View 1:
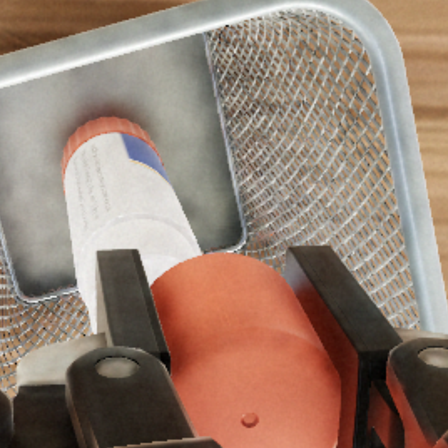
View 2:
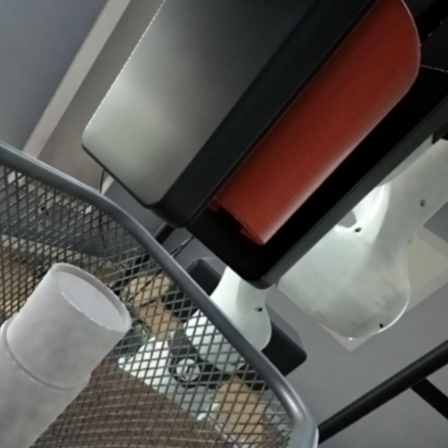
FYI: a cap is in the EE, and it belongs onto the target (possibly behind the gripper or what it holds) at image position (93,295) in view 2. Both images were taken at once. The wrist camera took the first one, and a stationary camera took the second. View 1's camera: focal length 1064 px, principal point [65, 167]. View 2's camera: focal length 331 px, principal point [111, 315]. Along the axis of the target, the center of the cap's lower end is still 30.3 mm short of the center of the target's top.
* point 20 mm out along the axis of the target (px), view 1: [165, 362]
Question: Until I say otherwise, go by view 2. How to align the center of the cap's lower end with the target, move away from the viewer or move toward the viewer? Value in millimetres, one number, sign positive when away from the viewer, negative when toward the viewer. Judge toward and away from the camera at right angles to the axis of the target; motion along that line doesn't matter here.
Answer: 11.7
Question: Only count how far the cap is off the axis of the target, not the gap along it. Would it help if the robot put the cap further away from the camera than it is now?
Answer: Yes
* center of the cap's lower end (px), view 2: [198, 194]
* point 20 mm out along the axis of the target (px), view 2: [149, 226]
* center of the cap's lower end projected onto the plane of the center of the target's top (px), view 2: [91, 321]
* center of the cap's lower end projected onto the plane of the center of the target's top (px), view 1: [186, 259]
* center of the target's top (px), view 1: [151, 312]
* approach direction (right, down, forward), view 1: [-0.04, -0.28, 0.96]
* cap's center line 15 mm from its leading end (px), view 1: [234, 379]
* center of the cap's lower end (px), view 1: [216, 331]
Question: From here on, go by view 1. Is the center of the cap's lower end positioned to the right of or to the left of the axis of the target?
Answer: right
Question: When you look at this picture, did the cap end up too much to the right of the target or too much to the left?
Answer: right
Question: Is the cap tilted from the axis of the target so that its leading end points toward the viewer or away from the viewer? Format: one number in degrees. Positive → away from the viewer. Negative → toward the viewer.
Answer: -1
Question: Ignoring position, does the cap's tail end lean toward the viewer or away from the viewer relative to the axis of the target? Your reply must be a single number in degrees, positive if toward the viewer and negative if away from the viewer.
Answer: -1
